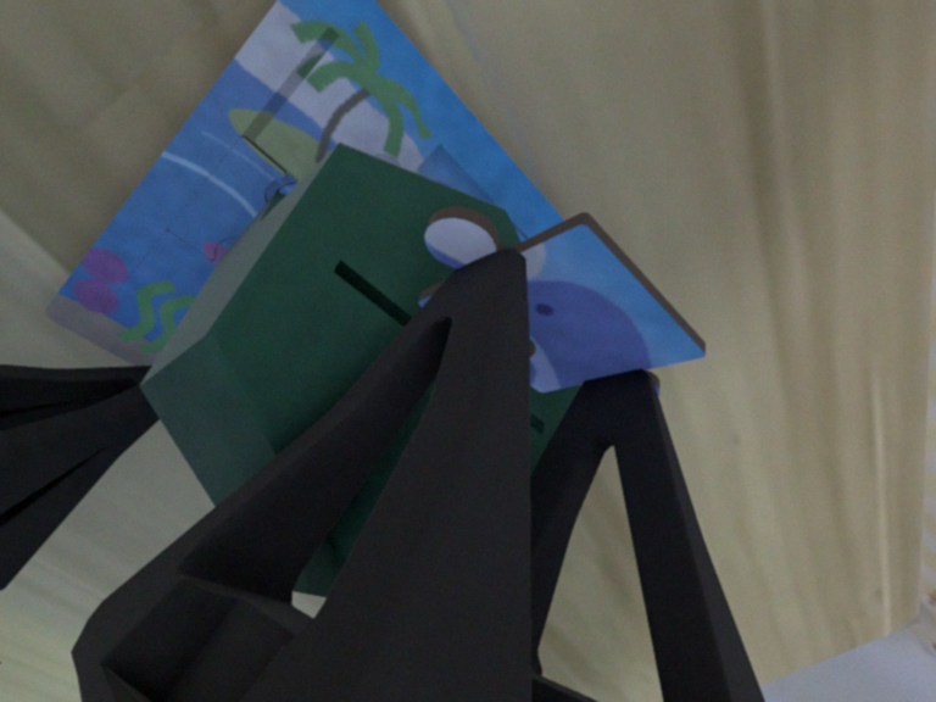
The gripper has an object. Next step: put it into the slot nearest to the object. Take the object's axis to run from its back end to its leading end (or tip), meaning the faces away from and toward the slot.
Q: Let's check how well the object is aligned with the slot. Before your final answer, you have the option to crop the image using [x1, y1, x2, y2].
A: [220, 10, 750, 540]
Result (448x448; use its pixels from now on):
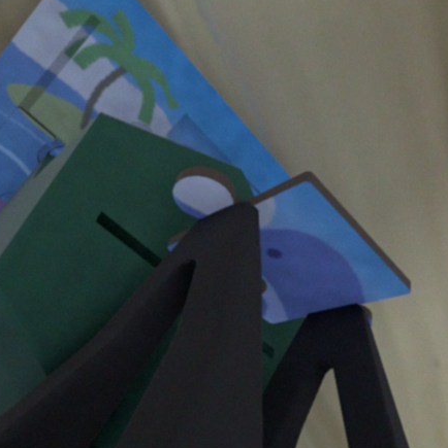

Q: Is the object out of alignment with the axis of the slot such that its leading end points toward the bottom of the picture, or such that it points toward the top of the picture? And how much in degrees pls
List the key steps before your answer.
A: Leading end at [224, 285]
30 mm back along its center line: [325, 252]
If it were straight, that would be at [324, 251]
The difference has a component of 0.9 px toward the bottom of the picture
At about 4.72 px/mm, that's 0.9 / 4.72 = 0.2 mm
Its back end leans asin(0.2 / 30) = 0° that way
Final answer: 0°

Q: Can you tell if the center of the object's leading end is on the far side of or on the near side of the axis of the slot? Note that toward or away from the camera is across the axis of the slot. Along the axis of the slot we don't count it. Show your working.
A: Leading end at [224, 285], slot at [198, 294]
Gap along the axis ≈ 7.1 mm
Pushed straight in, it lands at [205, 291]
Its miss has a component of 8.5 px to the far side
Scale that way ≈ 2.63 px/mm
Offset = 8.5 / 2.63 = 3.2 mm
Final answer: far side

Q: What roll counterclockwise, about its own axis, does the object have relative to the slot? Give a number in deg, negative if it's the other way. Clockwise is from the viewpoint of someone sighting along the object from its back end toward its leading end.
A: 4

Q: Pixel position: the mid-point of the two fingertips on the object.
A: [289, 264]

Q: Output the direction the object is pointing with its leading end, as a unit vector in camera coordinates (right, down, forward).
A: [-0.69, 0.23, 0.69]

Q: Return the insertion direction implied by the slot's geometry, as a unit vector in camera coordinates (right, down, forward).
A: [-0.69, 0.24, 0.69]

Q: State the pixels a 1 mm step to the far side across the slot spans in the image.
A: 2.7

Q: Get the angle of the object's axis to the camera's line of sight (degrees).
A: 48

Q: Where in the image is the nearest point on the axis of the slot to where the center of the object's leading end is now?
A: [216, 288]
